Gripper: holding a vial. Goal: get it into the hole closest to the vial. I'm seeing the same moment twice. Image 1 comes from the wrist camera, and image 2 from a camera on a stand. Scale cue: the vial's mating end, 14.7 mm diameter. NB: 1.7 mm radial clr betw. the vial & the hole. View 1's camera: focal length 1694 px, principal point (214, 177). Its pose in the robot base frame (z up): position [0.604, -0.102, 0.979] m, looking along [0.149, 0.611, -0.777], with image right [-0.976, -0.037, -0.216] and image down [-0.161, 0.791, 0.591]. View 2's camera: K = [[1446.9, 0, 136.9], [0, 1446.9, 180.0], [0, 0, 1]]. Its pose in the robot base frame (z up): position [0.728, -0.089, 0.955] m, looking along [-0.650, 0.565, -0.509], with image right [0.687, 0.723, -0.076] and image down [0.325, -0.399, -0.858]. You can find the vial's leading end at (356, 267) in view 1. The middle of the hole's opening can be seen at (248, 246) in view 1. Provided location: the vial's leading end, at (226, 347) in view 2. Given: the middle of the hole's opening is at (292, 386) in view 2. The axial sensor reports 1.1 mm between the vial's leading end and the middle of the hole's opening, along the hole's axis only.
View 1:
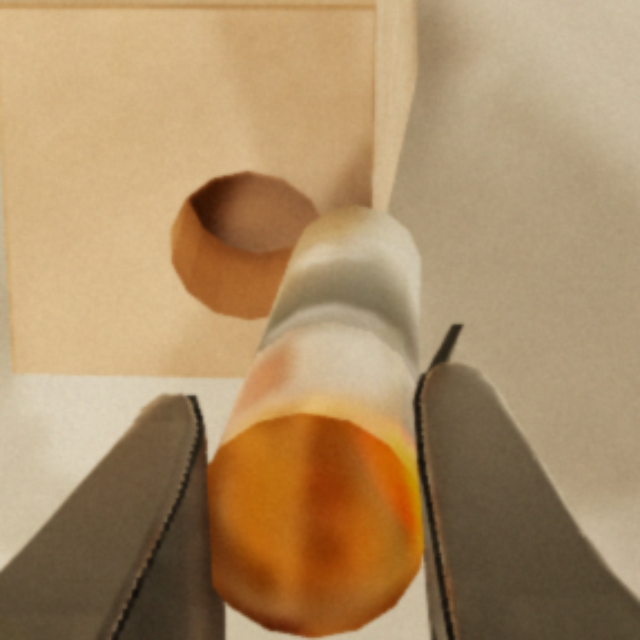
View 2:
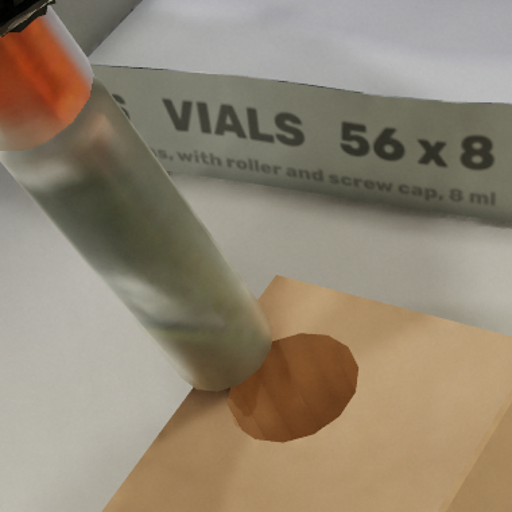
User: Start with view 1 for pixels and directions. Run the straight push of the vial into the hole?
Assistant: No. Tilt the vial's tail end 3° to the right and 8° away from the viewer, pivoting on its leading end. Move the vial 12.3 mm to the left. Then slide it straight in.
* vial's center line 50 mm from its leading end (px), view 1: (332, 396)
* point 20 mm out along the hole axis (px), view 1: (237, 314)
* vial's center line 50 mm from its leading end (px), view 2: (51, 121)
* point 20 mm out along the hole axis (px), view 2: (238, 284)
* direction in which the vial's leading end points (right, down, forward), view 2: [0.44, 0.59, 0.68]
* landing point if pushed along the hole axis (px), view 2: (228, 352)
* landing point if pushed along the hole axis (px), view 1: (356, 263)
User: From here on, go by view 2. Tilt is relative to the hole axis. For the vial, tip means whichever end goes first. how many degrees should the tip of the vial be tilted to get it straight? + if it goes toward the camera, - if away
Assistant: +7°
